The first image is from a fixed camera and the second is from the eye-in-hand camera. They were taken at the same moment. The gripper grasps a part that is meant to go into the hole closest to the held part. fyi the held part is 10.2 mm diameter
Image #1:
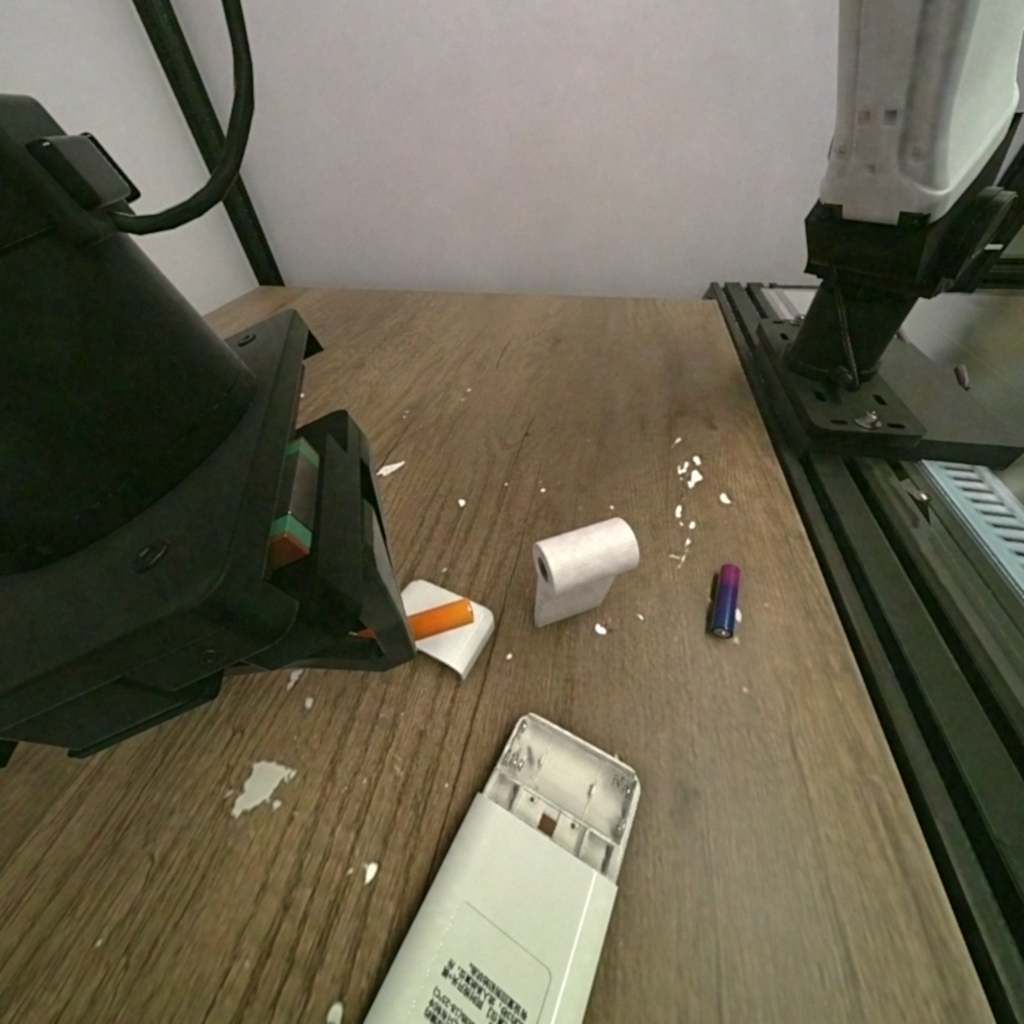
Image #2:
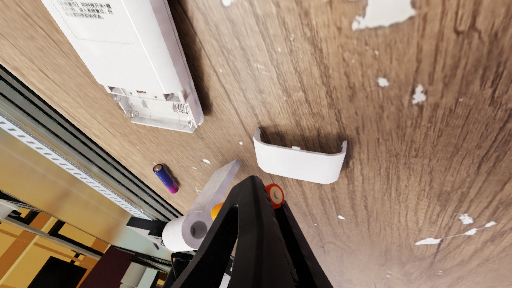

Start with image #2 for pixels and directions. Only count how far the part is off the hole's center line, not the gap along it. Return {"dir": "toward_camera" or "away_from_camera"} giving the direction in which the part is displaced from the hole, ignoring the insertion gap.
{"dir": "toward_camera"}
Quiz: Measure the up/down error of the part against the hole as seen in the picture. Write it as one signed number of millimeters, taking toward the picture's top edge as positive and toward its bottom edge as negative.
+6 mm
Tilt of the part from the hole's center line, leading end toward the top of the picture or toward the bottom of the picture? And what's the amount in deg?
down, 1°
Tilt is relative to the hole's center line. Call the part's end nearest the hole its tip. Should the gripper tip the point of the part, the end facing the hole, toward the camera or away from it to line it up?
Away from it
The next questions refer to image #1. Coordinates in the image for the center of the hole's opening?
(542, 569)
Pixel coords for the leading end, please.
(471, 609)
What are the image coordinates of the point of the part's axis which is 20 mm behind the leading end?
(422, 625)
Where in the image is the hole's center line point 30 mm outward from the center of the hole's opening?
(473, 592)
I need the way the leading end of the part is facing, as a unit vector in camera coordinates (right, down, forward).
[0.95, -0.28, 0.10]
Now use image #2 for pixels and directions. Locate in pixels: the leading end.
(218, 214)
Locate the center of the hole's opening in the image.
(199, 229)
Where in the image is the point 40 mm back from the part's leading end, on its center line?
(270, 196)
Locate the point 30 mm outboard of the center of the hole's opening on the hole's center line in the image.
(221, 224)
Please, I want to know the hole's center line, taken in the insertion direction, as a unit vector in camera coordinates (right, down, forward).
[-0.58, 0.35, 0.74]
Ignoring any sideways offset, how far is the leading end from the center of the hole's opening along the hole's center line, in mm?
32 mm
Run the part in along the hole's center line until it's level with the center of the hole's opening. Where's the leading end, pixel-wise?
(194, 221)
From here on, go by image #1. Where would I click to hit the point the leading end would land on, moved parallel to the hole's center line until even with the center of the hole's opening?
(547, 583)
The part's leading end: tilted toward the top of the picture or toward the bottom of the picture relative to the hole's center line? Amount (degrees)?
down, 1°
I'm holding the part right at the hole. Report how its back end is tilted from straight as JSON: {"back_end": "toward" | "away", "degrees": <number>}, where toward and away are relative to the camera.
{"back_end": "away", "degrees": 6}
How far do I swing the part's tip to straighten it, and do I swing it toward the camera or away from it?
6°, away from the camera
